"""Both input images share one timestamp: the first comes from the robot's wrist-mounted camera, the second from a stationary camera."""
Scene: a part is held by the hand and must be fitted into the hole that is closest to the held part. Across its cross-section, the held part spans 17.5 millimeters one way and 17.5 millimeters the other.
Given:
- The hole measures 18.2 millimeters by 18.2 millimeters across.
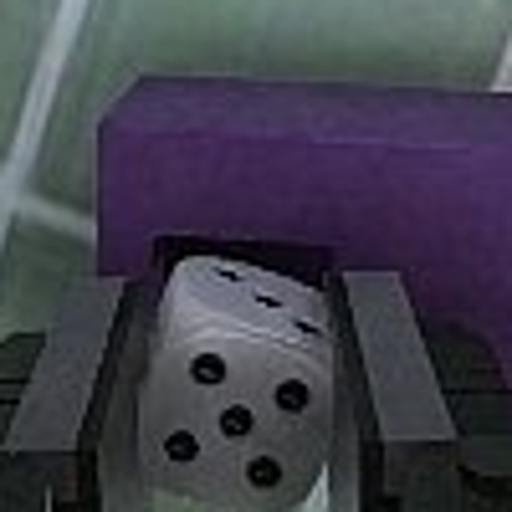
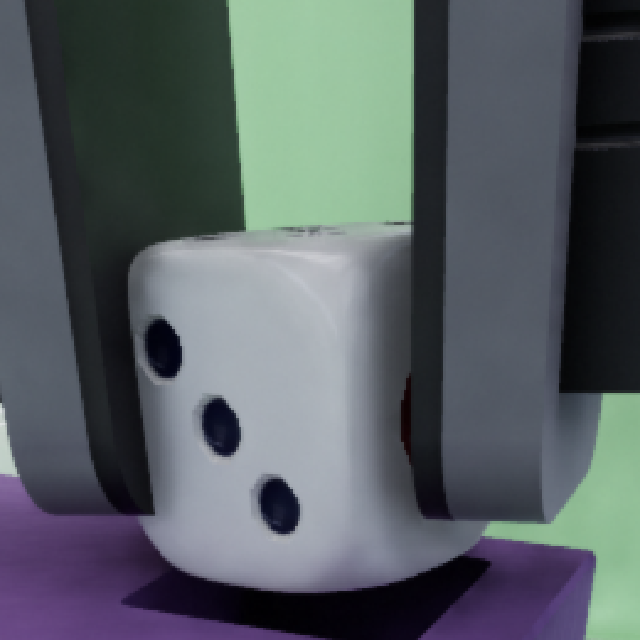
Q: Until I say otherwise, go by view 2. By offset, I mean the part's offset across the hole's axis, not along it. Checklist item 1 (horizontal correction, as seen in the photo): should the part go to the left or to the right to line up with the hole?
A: Left
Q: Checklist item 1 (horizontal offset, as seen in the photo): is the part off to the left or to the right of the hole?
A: Right
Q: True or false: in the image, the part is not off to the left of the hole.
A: True
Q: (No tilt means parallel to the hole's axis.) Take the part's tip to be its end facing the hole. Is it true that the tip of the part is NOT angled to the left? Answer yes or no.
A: yes
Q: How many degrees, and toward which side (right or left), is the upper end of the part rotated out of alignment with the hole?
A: 5° to the left
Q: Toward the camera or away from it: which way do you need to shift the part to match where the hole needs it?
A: Toward
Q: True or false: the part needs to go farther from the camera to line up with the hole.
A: False
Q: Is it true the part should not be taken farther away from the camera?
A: Yes
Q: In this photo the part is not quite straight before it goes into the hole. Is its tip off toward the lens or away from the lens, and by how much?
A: Toward the lens, 2°
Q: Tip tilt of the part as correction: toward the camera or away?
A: As correction, the tip should be tilted 2° away from the camera.
